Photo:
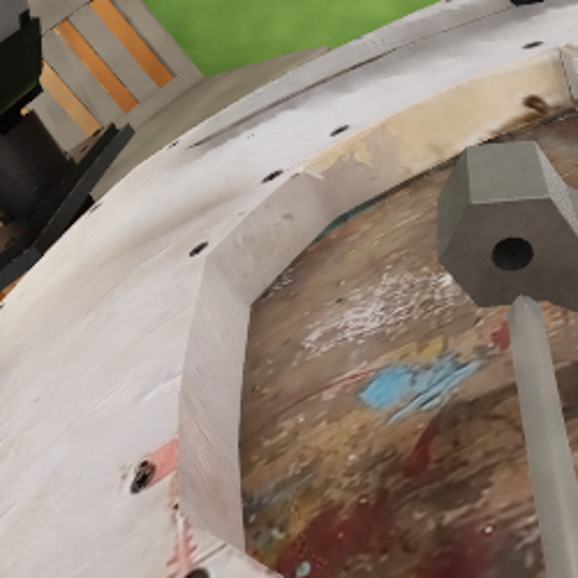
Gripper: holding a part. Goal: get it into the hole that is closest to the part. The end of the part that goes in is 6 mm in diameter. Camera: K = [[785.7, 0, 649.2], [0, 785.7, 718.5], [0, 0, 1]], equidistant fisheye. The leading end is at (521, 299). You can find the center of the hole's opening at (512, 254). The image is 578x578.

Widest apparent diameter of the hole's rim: 42 px
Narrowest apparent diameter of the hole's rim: 34 px
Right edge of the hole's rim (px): (533, 250)
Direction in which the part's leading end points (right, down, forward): [-0.20, -0.89, 0.40]
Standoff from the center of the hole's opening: 12 mm
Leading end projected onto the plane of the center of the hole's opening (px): (516, 265)
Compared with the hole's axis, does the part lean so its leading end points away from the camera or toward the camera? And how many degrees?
Toward, 1°
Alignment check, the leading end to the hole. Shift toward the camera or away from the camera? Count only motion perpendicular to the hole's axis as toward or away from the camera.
Toward
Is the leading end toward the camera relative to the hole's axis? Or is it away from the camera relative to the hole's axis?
Away
